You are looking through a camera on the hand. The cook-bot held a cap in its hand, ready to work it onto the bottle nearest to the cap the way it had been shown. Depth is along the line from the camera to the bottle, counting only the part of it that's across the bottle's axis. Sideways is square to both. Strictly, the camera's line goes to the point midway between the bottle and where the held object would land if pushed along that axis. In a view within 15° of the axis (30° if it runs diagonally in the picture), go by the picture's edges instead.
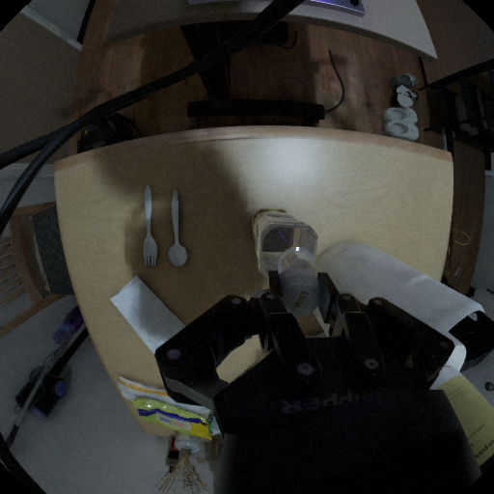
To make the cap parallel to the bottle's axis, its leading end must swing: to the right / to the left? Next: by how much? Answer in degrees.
9° left
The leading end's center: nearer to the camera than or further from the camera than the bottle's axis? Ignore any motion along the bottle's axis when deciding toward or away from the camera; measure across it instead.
Further
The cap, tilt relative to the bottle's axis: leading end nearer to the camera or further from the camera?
Nearer
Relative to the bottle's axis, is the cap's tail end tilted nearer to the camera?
No
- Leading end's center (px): [296, 284]
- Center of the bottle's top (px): [301, 273]
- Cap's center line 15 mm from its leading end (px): [298, 296]
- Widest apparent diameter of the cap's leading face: 42 px
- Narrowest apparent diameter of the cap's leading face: 34 px
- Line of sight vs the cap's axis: 35°
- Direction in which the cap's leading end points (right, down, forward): [0.07, -0.42, 0.91]
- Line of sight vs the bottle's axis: 26°
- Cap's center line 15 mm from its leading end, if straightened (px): [300, 293]
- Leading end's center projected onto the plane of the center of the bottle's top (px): [294, 280]
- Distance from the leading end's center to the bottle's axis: 8 mm
